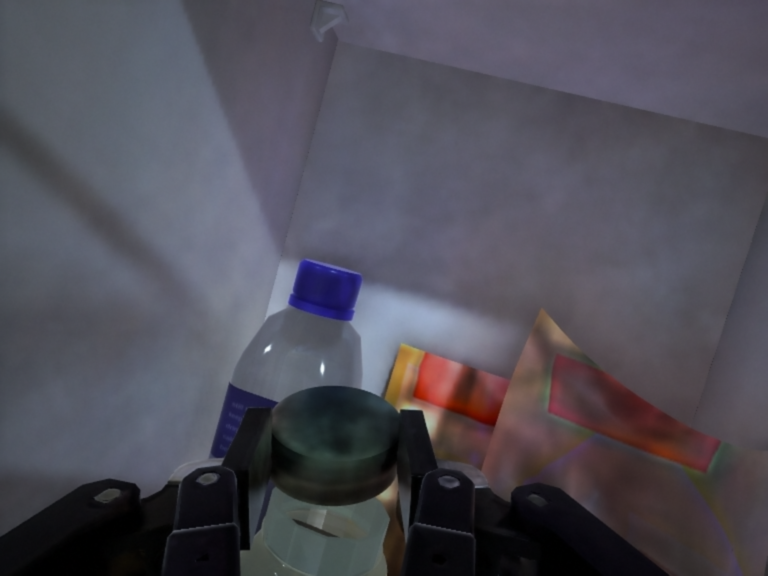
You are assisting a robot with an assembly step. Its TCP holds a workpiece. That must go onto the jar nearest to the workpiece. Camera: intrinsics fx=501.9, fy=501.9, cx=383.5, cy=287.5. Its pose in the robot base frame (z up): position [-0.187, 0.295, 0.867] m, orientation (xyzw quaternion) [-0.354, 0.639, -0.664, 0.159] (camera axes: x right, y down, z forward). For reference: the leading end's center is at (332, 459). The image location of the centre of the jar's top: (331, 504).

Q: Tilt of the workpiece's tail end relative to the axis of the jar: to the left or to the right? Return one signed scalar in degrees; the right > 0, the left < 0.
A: -9
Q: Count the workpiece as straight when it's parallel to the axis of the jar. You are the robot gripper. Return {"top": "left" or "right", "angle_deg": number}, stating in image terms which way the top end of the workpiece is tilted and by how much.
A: {"top": "left", "angle_deg": 9}
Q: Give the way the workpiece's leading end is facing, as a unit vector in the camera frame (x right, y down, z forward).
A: [-0.10, 0.95, 0.28]
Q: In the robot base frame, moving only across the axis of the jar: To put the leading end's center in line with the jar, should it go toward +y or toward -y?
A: +y
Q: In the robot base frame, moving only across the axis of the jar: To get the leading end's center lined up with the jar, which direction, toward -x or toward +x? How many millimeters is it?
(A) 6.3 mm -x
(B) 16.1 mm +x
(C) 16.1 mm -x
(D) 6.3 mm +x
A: A
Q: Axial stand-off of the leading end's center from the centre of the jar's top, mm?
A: 12.2 mm
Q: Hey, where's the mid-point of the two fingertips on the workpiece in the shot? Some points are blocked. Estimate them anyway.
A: (335, 438)
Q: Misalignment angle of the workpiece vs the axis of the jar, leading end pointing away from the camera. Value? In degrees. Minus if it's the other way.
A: 13
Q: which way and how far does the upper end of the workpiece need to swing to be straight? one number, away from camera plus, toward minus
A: +13°
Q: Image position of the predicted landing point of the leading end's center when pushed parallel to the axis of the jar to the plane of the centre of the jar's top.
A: (323, 493)
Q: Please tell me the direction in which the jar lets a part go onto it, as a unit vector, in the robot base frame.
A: [0.00, 0.00, -1.00]
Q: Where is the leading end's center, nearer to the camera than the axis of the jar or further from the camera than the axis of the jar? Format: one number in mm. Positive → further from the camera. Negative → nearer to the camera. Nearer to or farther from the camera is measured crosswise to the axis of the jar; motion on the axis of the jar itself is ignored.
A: 5.5
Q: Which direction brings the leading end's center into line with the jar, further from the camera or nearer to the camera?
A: nearer
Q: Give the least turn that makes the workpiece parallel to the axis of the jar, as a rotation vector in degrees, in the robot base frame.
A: [15, 2, 0]
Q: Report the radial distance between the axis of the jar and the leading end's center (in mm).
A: 6.5
